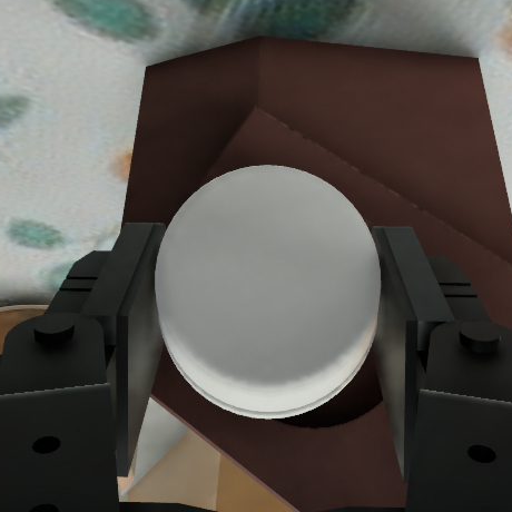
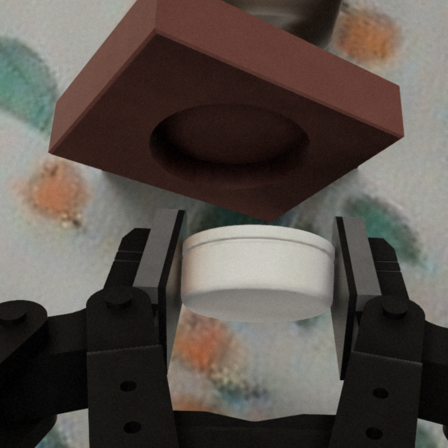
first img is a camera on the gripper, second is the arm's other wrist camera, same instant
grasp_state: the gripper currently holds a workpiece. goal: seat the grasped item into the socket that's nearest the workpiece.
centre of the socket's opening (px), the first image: (310, 306)
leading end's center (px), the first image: (268, 296)
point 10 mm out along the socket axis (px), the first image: (311, 297)
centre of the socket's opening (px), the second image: (230, 150)
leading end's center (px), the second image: (258, 249)
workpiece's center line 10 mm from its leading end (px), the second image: (257, 289)
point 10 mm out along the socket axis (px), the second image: (229, 182)
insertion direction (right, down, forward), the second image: [-0.02, -0.88, 0.48]
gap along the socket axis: 30.9 mm
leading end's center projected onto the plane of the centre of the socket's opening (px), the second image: (259, 143)
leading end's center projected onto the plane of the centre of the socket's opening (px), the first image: (273, 325)

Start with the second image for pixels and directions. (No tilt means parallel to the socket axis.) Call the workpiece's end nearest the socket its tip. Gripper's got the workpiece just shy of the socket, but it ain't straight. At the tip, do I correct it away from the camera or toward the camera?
Away

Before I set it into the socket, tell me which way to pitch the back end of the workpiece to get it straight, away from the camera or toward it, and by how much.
Toward the camera by 7°

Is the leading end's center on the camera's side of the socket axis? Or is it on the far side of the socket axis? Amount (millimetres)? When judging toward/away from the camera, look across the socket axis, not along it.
camera's side, 3.7 mm

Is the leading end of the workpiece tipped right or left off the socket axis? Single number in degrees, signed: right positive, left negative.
1
